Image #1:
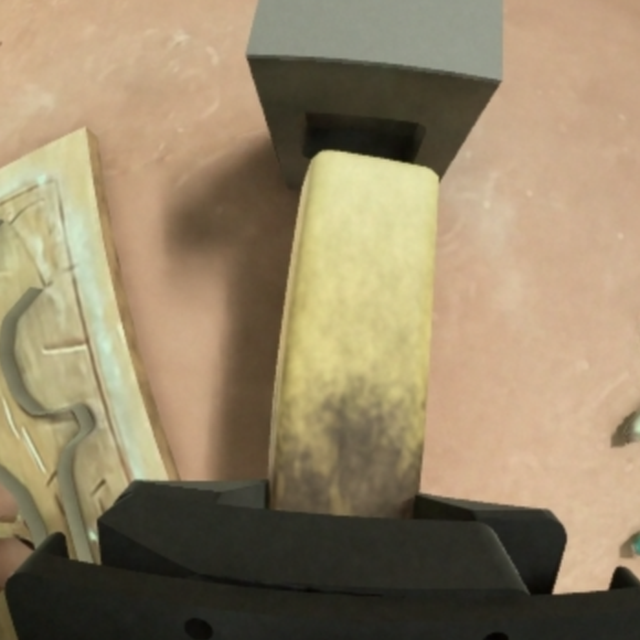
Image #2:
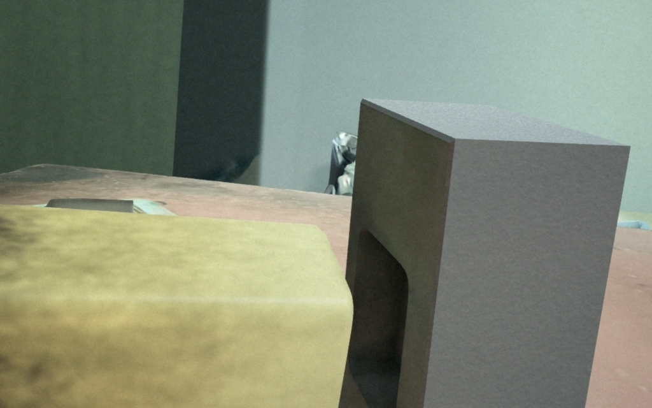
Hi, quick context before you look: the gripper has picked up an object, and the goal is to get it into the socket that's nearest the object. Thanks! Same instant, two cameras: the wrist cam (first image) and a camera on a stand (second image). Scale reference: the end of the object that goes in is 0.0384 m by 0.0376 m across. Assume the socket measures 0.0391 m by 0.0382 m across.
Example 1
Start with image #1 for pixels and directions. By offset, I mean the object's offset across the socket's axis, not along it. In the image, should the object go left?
Yes
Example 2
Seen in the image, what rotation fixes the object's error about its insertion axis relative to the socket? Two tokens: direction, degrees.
anticlockwise 9
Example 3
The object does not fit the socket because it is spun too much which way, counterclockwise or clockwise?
clockwise
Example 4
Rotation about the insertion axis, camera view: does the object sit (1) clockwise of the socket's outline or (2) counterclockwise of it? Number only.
1
